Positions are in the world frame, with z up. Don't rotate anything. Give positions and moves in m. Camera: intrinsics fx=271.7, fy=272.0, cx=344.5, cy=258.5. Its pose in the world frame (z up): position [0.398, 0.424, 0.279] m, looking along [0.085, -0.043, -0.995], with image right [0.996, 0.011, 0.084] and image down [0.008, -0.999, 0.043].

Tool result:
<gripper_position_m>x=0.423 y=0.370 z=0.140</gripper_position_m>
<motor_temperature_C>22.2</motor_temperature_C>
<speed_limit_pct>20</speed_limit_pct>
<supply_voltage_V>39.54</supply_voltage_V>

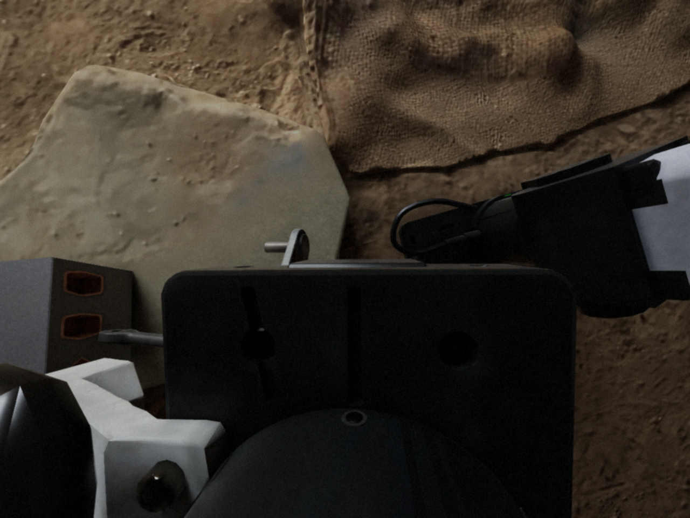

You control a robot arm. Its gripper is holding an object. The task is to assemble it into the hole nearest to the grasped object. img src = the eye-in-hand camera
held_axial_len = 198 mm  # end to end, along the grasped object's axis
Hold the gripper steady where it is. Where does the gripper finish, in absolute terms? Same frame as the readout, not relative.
x=0.423 y=0.370 z=0.140

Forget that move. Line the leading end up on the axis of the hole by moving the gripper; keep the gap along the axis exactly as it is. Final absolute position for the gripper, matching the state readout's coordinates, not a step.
x=0.422 y=0.377 z=0.142

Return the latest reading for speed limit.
20%
